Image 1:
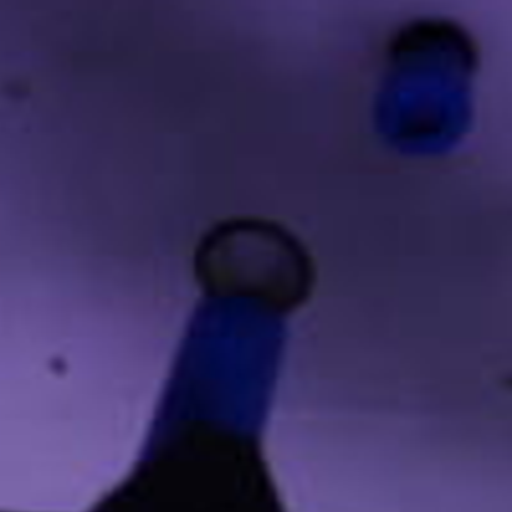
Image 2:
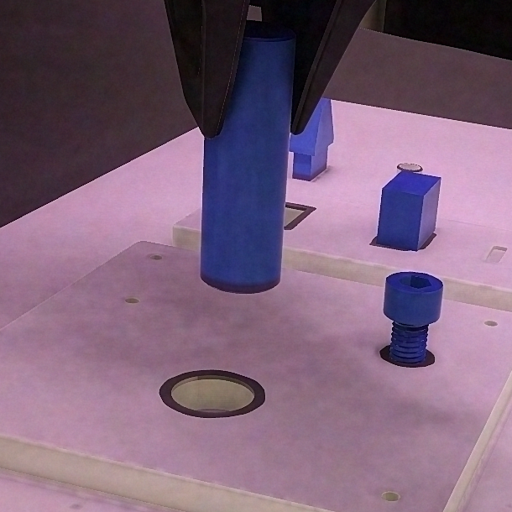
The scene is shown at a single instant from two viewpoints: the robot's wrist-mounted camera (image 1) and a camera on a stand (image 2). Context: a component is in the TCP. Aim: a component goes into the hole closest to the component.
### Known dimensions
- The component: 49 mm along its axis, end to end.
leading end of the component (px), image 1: [238, 329]
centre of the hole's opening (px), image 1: [252, 271]
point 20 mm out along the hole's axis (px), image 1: [229, 337]
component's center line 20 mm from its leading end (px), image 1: [211, 413]
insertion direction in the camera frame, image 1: [0.27, -0.61, 0.74]
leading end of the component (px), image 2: [240, 278]
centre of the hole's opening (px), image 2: [213, 393]
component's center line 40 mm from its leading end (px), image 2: [249, 80]
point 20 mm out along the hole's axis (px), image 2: [215, 304]
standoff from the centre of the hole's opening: 24 mm
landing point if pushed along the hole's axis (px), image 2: [236, 387]
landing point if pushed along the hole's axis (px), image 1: [266, 248]
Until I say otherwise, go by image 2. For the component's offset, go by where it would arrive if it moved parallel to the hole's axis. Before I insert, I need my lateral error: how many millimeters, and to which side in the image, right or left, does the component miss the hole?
5 mm, right
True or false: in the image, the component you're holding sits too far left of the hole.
False
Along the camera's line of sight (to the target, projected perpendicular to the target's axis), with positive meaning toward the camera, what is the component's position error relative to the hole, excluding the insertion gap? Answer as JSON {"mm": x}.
{"mm": -3}
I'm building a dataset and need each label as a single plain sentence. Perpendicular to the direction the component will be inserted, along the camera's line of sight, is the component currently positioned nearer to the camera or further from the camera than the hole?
It is positioned further from the camera.
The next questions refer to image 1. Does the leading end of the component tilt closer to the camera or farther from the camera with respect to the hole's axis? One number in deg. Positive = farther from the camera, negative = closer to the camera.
-0.6
